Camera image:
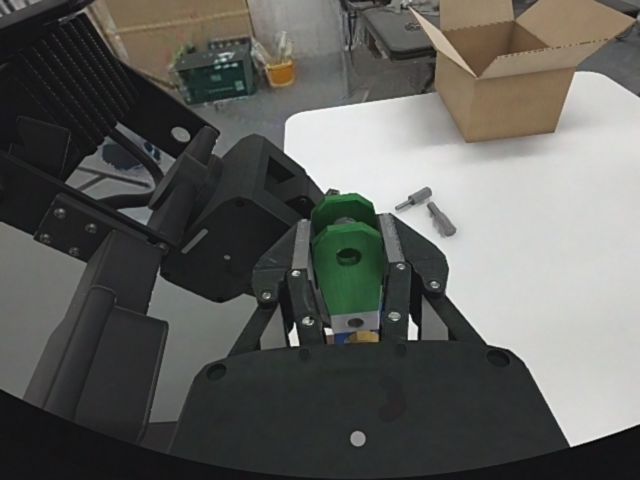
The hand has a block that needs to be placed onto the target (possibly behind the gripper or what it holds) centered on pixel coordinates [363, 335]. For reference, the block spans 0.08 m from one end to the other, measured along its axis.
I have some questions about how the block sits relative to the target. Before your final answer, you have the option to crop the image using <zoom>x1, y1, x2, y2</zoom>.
<zoom>290, 250, 400, 360</zoom>
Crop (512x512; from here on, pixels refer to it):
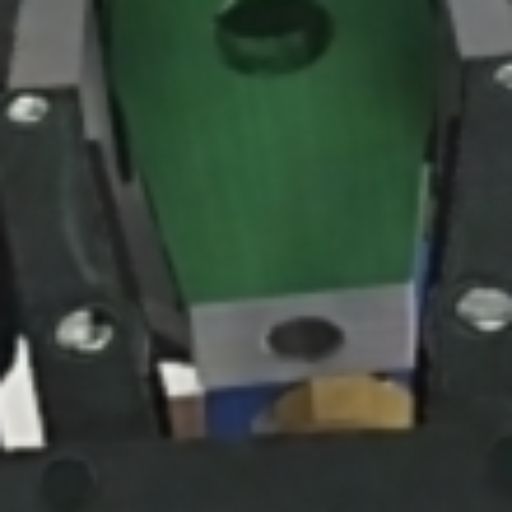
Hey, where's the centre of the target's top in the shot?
[340, 397]
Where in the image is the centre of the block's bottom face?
[298, 312]
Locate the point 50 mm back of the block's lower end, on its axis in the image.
[269, 40]
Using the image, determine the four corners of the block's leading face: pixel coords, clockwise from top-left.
[188, 257], [393, 236], [417, 371], [198, 393]
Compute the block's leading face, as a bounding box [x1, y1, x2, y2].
[188, 236, 417, 393]
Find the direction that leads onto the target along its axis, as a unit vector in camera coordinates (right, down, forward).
[0.13, 0.71, 0.69]
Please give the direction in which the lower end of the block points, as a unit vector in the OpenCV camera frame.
[0.12, 0.70, 0.70]
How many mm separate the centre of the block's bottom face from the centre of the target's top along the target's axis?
26 mm
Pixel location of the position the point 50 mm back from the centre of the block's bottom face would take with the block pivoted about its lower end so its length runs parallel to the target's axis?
[266, 37]
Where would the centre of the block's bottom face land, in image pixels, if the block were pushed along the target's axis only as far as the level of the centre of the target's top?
[312, 423]
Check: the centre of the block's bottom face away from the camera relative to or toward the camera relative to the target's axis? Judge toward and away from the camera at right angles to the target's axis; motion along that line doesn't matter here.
Toward
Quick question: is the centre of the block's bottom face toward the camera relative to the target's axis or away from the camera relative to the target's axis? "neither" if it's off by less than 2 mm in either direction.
Toward
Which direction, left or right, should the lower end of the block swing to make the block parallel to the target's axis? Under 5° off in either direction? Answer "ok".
ok
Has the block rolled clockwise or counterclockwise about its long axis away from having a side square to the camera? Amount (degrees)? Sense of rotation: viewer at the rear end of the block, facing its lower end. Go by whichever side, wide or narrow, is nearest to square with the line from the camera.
Counterclockwise, 1°
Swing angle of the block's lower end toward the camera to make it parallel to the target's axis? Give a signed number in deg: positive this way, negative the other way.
0
